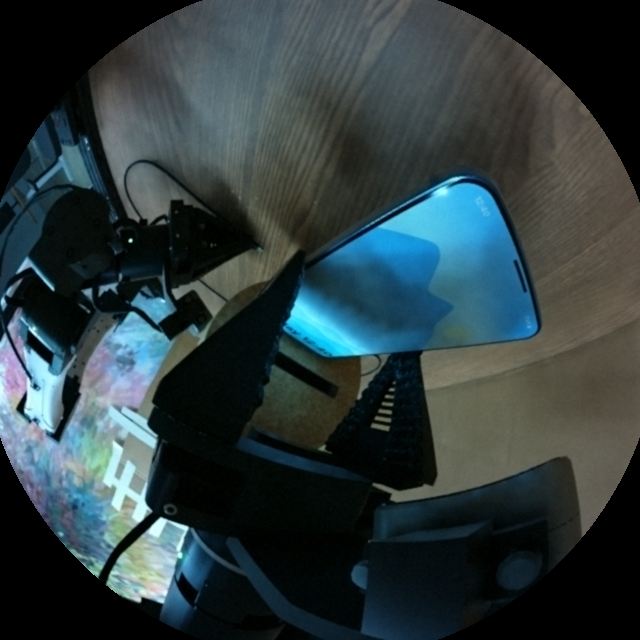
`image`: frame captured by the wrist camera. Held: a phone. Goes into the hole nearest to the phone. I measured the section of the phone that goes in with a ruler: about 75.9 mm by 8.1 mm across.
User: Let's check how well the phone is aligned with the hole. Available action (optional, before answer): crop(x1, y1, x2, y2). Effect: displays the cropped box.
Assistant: crop(190, 110, 580, 500)
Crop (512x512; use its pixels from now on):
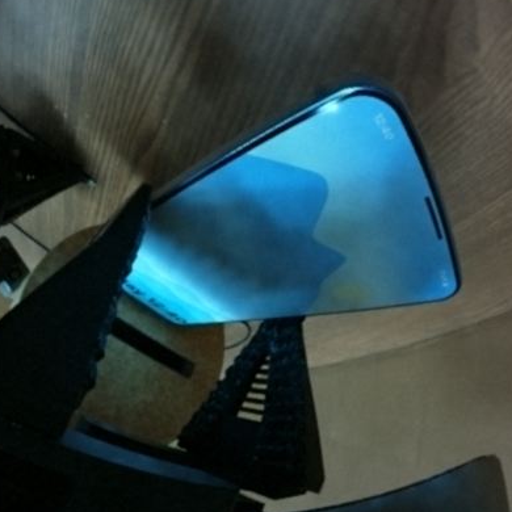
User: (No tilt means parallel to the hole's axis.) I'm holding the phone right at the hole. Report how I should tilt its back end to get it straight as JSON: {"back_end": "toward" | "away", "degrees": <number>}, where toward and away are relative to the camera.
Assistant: {"back_end": "away", "degrees": 1.7}
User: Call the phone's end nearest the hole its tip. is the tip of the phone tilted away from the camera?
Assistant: yes
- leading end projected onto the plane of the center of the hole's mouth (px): (129, 289)
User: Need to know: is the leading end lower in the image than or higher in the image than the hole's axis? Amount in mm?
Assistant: 30.9 mm higher
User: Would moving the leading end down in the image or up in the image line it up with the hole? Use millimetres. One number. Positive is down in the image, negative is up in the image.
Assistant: +30.9
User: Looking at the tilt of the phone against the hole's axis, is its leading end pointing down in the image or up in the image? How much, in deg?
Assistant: 1.1° up
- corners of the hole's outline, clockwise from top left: (88, 298), (187, 360), (181, 373), (79, 314)
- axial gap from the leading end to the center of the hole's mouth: 2.5 mm
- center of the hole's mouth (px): (138, 340)
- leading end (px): (131, 288)
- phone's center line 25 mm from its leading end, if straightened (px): (154, 281)
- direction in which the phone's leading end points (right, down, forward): [-0.56, 0.16, 0.82]
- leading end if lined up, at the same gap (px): (140, 340)
